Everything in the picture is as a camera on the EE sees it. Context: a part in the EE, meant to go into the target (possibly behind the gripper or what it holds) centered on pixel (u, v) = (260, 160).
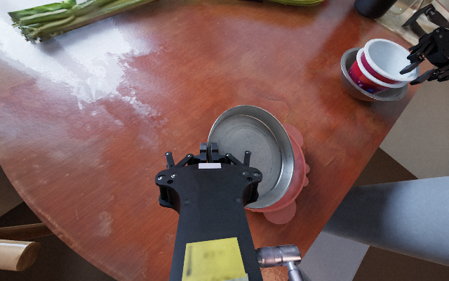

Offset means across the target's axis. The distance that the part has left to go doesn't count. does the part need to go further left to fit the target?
no

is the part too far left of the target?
yes

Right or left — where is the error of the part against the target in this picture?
Left

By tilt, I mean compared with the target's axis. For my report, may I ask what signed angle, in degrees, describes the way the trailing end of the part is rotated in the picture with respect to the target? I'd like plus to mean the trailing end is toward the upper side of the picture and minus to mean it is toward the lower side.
-7°

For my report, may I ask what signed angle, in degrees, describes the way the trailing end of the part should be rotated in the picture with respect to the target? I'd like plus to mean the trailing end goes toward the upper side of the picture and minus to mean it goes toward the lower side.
+7°

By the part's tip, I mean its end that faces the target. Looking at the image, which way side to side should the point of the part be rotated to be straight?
Right

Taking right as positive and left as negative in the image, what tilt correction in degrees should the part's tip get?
18°

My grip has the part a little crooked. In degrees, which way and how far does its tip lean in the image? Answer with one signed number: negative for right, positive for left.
18°
